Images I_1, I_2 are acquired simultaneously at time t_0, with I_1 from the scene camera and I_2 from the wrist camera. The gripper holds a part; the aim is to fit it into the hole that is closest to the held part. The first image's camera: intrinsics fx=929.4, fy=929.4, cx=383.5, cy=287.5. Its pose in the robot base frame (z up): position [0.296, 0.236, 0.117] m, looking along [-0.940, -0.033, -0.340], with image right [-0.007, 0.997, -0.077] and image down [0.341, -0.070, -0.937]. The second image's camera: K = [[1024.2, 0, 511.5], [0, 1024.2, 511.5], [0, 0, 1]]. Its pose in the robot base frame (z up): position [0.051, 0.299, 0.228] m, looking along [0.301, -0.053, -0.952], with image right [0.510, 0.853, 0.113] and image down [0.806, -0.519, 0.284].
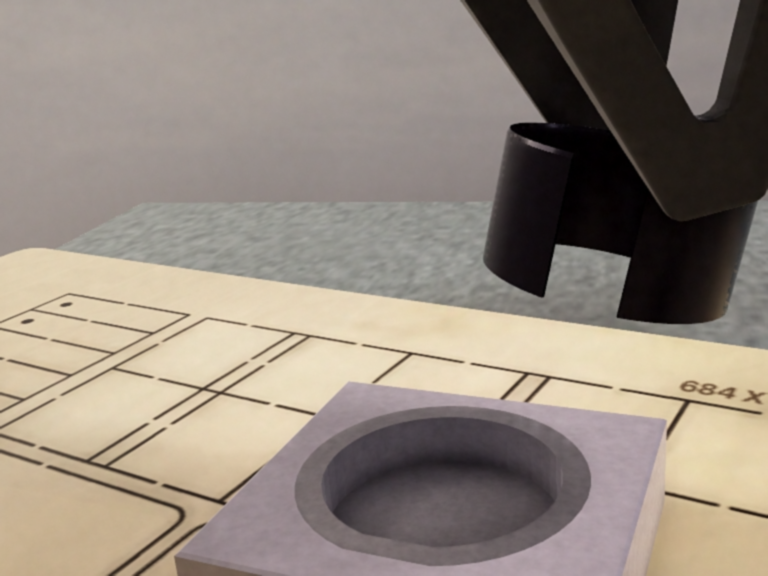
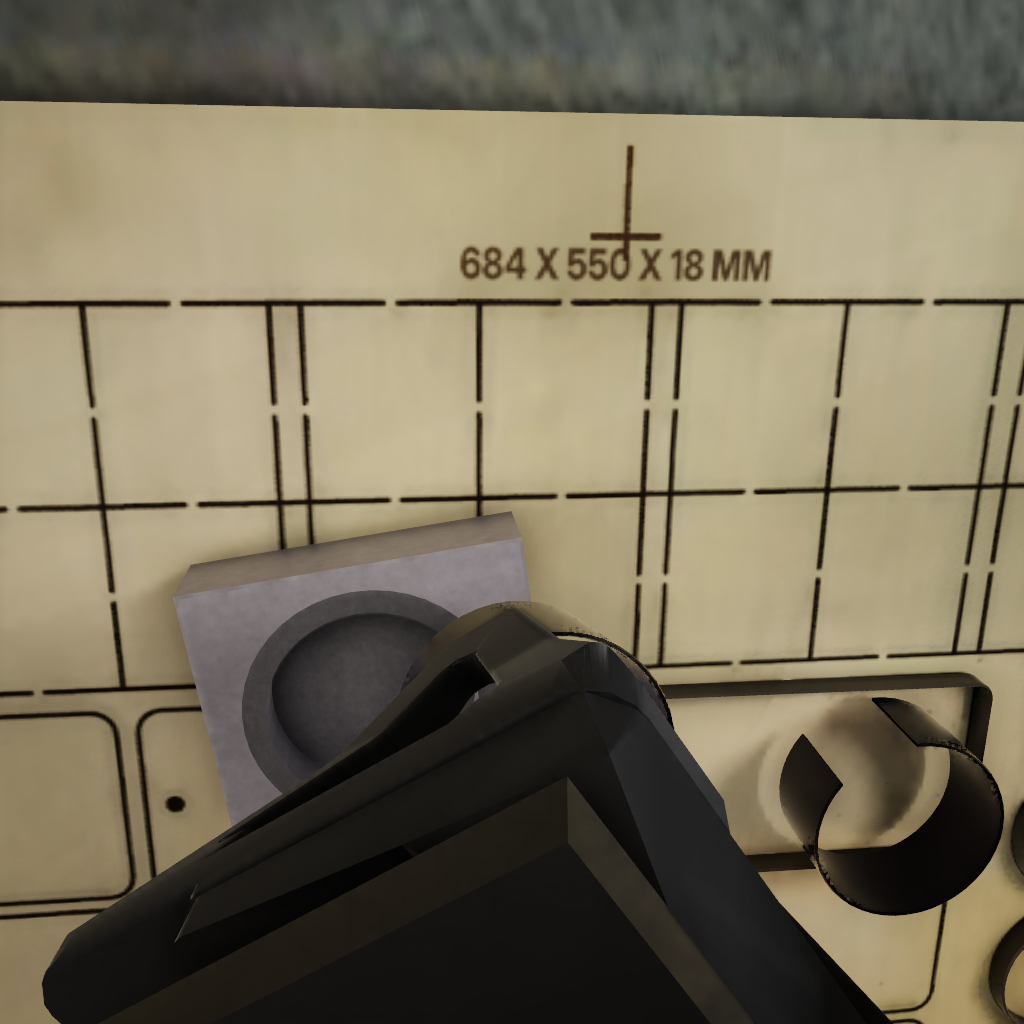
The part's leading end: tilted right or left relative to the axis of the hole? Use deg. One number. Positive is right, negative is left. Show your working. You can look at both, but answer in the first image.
Leading end at [602, 278]
20 mm back along its center line: [628, 169]
If it were straight, that would be at [602, 169]
The difference has a component of 26.1 px right
At about 5.93 px/mm, that's 26.1 / 5.93 = 4.4 mm
Its tail end leans asin(4.4 / 20) = 13° that way, so its leading end points left
=> -13

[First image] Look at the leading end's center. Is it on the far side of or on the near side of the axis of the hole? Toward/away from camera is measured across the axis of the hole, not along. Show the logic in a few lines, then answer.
The first image: leading end at [602, 278], hole at [440, 474]
The second image: leading end at [512, 716], hole at [374, 711]
Let g be the gap along the axis, d the offset away from the first image's camera, and s the offset to the right in the first image
s ≈ 30.9 mm
In the first image it looks 32.9 mm out along the axis: 0.85 g + 0.52 d - 0.05 s = 32.9
In the second image it looks 0.8 mm out along the axis: 0.46 g - 0.78 d - 0.42 s = 0.8
Solving: g = 37.7 mm, d = 4.6 mm
=> Far side

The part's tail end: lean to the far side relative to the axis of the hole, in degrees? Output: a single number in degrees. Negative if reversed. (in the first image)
3

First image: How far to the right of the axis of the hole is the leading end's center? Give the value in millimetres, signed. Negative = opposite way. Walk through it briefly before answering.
Leading end at [602, 278], hole at [440, 474]
Gap along the axis ≈ 37.6 mm
Pushed straight in, it lands at [601, 461]
Its miss has a component of 161.3 px right
Scale that way ≈ 5.21 px/mm
Offset = 161.3 / 5.21 = 31.0 mm
=> 31.0

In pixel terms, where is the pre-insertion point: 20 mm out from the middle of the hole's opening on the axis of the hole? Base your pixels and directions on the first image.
[434, 381]

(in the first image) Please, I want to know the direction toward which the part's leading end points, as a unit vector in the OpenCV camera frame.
[-0.15, 0.94, 0.31]

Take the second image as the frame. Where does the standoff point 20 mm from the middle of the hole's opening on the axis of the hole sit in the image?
[372, 757]

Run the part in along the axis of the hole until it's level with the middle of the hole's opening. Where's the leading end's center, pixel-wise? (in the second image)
[492, 635]

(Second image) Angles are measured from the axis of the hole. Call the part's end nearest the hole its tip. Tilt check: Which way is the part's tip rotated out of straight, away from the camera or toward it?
The tip is rotated 8° away from the camera.

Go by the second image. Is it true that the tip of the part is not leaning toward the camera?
Yes
